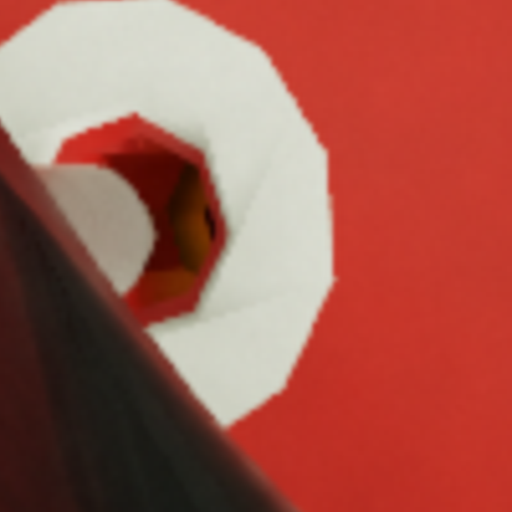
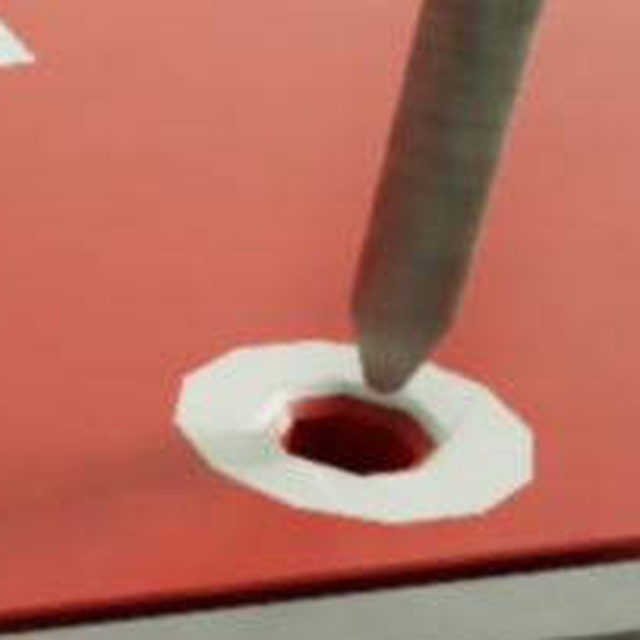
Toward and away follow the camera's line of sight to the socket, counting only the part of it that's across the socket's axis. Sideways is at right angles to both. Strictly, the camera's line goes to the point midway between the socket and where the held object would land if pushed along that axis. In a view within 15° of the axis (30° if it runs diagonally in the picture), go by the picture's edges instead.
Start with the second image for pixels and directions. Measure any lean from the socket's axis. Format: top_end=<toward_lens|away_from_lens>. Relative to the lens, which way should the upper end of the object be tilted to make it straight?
top_end=toward_lens

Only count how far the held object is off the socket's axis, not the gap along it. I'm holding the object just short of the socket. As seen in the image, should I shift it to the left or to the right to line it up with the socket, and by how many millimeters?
To the left, 1.1 mm

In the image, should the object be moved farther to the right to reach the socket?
No

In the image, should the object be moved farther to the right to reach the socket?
No

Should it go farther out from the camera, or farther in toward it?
Farther in toward the camera, 1.3 mm.

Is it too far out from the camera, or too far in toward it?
Too far out from the camera, 1.3 mm.
